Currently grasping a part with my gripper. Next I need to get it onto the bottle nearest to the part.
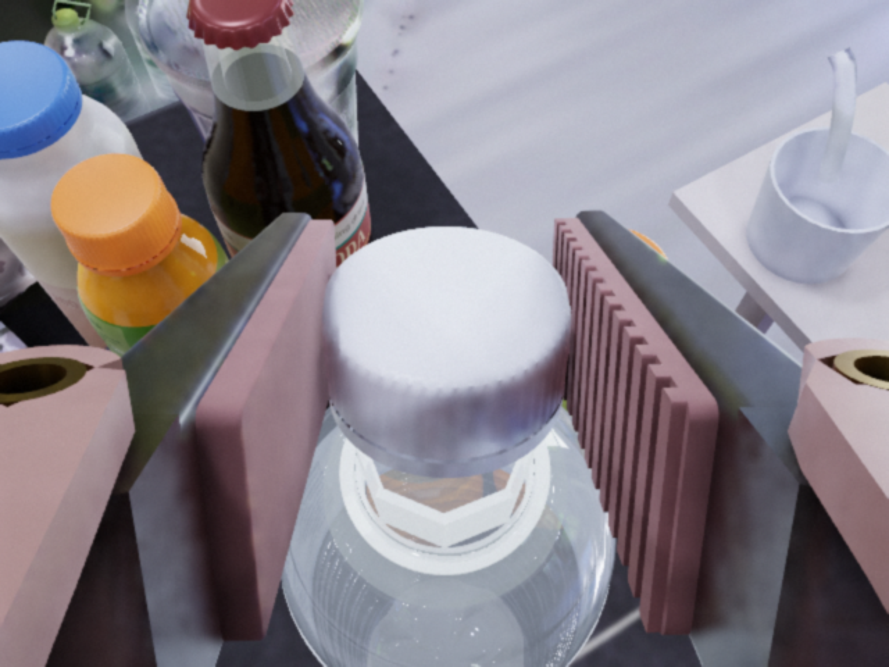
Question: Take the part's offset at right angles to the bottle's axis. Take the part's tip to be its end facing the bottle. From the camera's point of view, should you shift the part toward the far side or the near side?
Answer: The near side
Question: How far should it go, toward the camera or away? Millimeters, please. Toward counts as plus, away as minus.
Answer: +4.2 mm
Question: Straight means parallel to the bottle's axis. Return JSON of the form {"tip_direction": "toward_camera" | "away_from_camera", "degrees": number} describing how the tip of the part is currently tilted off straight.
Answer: {"tip_direction": "toward_camera", "degrees": 18}
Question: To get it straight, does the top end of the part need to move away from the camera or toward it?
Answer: Toward
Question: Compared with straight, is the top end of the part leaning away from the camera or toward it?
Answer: Away
